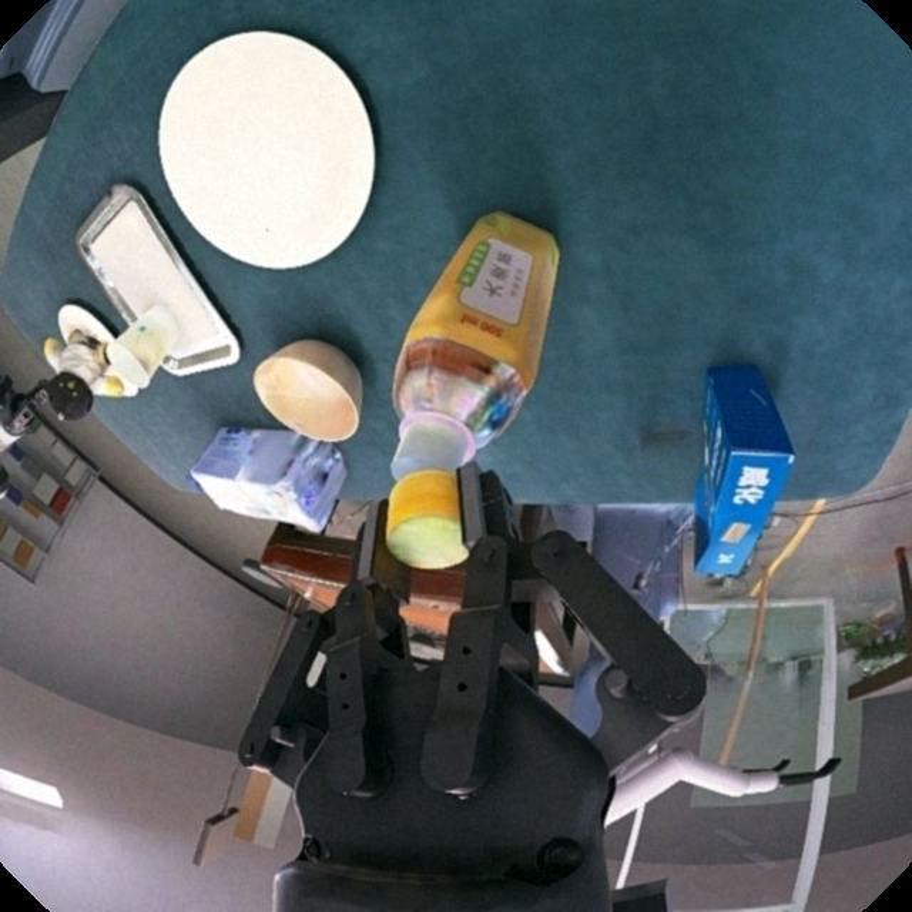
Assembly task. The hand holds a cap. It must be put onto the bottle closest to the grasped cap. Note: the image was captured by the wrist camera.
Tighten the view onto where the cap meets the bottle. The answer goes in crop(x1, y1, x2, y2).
crop(380, 420, 550, 590)
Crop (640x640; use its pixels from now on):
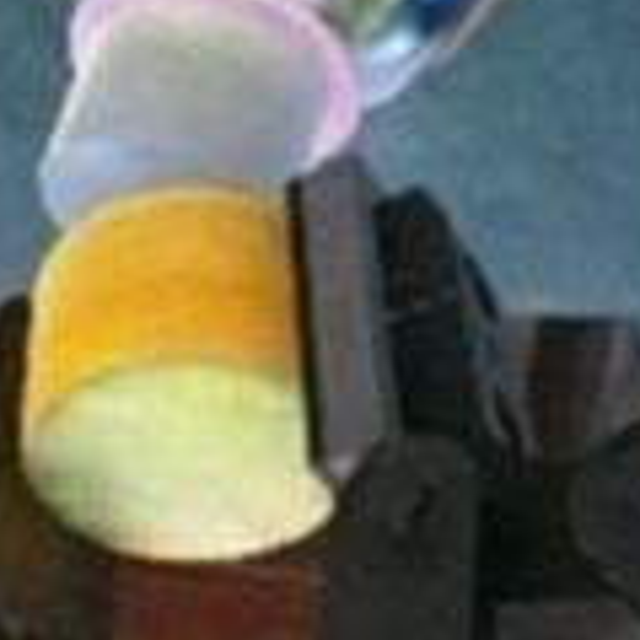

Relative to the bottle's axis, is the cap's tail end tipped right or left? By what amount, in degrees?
Right, 12.6 degrees

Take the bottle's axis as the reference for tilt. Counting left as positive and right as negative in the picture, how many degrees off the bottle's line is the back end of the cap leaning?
-12.6°

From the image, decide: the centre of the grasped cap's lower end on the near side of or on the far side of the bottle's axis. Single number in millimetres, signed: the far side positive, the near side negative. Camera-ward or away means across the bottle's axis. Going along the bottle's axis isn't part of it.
-4

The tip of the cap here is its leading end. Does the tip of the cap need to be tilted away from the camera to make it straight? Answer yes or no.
no
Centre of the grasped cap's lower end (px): (195, 304)
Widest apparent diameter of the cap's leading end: 319 px
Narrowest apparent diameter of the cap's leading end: 221 px
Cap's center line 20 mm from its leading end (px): (195, 461)
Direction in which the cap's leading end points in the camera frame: [-0.04, -0.64, 0.76]
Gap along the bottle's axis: 10 mm
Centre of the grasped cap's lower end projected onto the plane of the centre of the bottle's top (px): (223, 221)
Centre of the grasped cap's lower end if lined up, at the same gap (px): (129, 301)
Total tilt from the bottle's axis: 21.8 degrees
